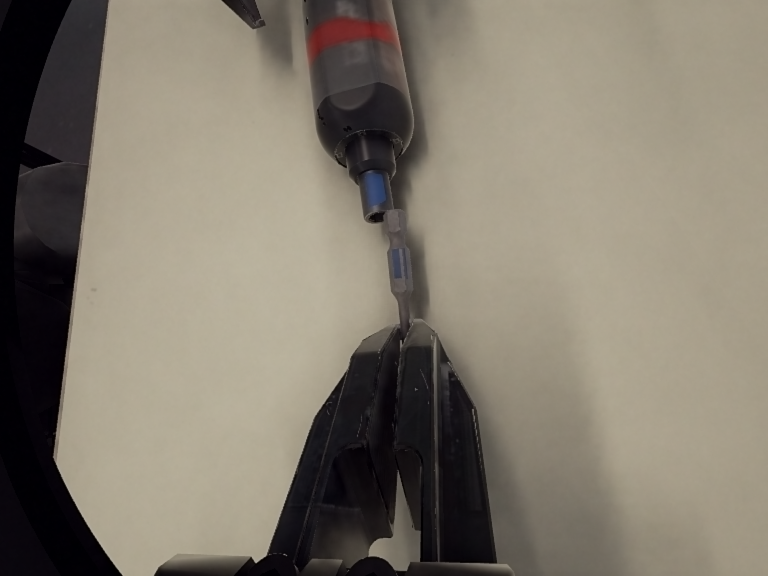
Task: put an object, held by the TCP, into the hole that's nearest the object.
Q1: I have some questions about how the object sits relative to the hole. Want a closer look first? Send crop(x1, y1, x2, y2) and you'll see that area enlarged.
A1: crop(310, 160, 480, 330)
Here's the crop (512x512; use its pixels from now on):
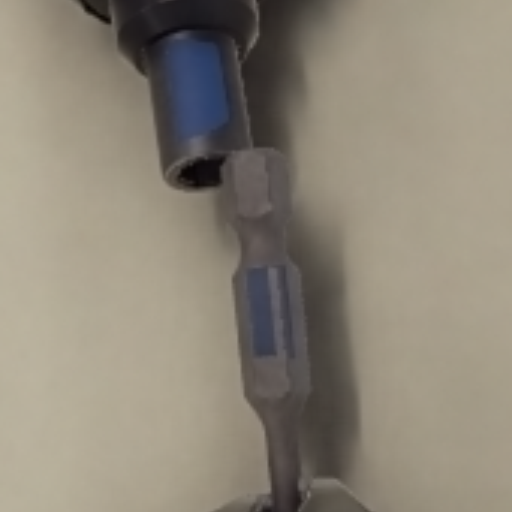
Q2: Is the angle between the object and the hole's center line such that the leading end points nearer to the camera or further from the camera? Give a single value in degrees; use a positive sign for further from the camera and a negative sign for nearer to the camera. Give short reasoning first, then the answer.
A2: If it were straight, the object would be seen about 66° from end-on
It's seen about 77° from end-on
Its back end leans 77 - 66 = 11° further from the camera, so its leading end points nearer to the camera
Answer: -11
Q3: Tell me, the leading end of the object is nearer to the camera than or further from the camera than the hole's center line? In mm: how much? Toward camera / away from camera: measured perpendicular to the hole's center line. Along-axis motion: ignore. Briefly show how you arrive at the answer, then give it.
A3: Leading end at [252, 153], hole at [209, 173]
Gap along the axis ≈ 0.8 mm
Pushed straight in, it lands at [251, 146]
Its miss has a component of 19.4 px nearer to the camera
Scale that way ≈ 3.88 px/mm
Offset = 19.4 / 3.88 = 5.0 mm
Answer: 5.0 mm nearer
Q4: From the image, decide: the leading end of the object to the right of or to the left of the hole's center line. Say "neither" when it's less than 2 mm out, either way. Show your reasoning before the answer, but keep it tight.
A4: Leading end at [252, 153], hole at [209, 173]
Gap along the axis ≈ 0.8 mm
Pushed straight in, it lands at [251, 146]
Its miss has a component of 45.8 px to the right
Scale that way ≈ 9.32 px/mm
Offset = 45.8 / 9.32 = 4.9 mm
Answer: right
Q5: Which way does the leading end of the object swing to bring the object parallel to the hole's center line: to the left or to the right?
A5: left
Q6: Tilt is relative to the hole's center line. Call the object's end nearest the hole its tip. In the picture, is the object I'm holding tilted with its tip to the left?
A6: No
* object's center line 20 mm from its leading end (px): [272, 343]
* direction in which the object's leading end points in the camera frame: [-0.10, -0.99, 0.02]
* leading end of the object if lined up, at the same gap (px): [210, 180]
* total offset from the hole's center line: 7.0 mm
